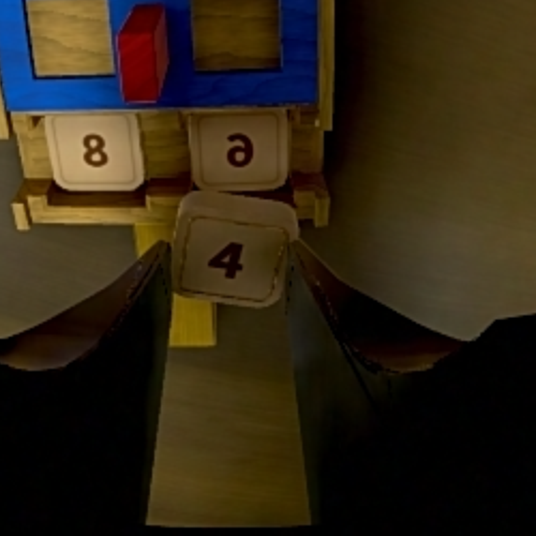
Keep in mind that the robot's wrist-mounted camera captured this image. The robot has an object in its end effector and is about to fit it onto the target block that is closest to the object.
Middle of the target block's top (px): [239, 150]
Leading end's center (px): [231, 242]
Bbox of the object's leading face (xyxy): [166, 185, 301, 292]
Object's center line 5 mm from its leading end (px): [231, 254]
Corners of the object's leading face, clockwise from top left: [183, 185], [301, 203], [274, 292], [166, 276]
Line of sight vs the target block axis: 28°
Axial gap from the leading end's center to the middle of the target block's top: 32.4 mm
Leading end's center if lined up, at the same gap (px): [241, 213]
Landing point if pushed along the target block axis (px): [230, 175]
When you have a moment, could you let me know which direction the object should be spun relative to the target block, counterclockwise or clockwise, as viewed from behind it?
Counterclockwise
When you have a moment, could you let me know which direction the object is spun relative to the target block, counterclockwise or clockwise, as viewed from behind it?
Clockwise
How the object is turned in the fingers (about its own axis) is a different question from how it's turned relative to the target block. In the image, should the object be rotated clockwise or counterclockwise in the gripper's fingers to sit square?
counterclockwise
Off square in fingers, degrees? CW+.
+12°
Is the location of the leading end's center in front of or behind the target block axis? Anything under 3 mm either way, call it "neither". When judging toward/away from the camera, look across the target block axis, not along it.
Behind
